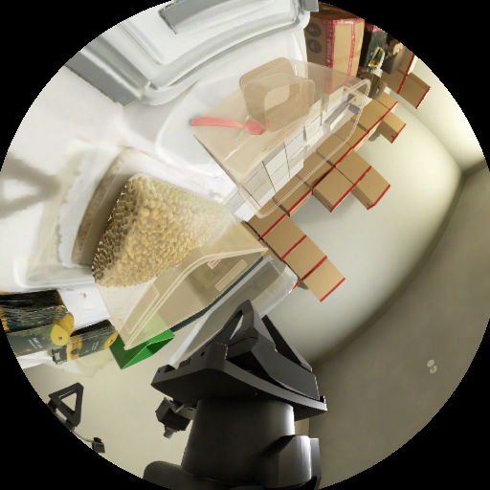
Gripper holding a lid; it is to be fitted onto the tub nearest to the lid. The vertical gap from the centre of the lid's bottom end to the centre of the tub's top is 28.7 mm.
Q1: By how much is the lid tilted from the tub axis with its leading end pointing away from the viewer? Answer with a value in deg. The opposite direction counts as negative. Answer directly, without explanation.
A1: -9

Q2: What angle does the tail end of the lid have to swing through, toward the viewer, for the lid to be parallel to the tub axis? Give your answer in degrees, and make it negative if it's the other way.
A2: 9

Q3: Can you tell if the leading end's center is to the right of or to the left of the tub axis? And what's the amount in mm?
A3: right, 24 mm

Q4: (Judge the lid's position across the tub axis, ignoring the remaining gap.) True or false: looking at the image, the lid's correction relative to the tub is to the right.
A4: False

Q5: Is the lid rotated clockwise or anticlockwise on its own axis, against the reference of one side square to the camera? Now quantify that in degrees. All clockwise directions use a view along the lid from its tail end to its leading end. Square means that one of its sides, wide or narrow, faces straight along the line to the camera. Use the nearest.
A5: anticlockwise, 19°

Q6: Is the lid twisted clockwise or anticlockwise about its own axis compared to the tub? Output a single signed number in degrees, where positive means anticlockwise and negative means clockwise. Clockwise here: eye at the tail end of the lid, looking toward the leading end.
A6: -13

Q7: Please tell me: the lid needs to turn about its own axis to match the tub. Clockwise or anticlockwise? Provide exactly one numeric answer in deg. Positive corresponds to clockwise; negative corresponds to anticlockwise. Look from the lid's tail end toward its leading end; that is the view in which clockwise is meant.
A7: -13

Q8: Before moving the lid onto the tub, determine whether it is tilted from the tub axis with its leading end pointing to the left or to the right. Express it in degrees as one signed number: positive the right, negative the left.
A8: -5

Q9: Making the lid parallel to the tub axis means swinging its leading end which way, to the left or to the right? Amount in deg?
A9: right, 5°

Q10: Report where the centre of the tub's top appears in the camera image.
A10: [205, 296]

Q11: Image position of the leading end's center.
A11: [227, 301]

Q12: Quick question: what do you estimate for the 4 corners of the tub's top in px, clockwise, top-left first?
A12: [197, 258], [270, 248], [207, 306], [121, 352]

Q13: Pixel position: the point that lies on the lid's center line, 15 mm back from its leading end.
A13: [233, 307]

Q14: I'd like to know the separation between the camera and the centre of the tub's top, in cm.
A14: 29.4 cm

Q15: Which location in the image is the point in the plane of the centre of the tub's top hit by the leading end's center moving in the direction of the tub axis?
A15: [217, 288]
